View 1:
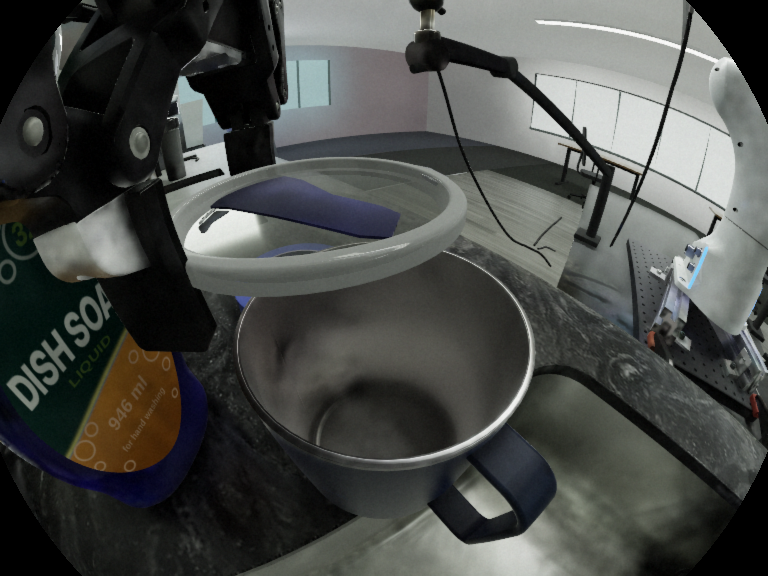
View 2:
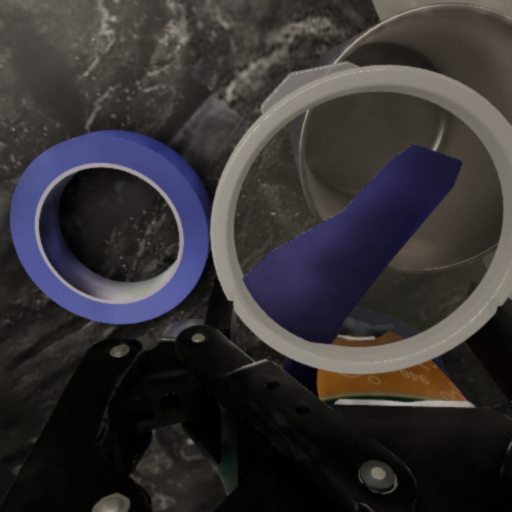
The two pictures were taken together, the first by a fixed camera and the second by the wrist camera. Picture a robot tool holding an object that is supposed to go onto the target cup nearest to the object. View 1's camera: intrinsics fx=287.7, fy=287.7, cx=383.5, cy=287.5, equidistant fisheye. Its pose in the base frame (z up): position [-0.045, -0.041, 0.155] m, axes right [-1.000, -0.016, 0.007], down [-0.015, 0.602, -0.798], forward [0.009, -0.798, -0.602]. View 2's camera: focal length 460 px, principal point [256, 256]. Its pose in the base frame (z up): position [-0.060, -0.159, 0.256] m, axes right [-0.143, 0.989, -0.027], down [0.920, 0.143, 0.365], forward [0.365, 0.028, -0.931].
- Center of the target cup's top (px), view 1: [384, 312]
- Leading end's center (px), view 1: [306, 205]
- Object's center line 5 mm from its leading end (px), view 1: [305, 190]
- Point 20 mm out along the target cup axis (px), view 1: [385, 250]
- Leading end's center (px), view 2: [359, 236]
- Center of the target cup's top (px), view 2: [431, 152]
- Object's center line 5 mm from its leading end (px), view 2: [362, 242]
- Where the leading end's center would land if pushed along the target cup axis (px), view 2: [347, 215]
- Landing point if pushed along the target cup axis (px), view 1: [314, 267]

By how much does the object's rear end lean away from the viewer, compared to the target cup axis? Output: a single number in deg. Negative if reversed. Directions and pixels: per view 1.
0

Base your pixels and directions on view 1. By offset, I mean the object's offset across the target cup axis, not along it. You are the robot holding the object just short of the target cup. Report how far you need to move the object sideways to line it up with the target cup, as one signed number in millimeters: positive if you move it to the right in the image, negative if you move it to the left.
+20.7 mm

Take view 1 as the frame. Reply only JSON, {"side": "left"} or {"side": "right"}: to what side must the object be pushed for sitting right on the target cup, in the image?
{"side": "right"}

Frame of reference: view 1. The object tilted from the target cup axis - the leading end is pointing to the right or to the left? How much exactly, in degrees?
0°

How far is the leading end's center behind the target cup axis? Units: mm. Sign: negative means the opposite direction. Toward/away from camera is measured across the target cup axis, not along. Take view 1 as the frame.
26.9
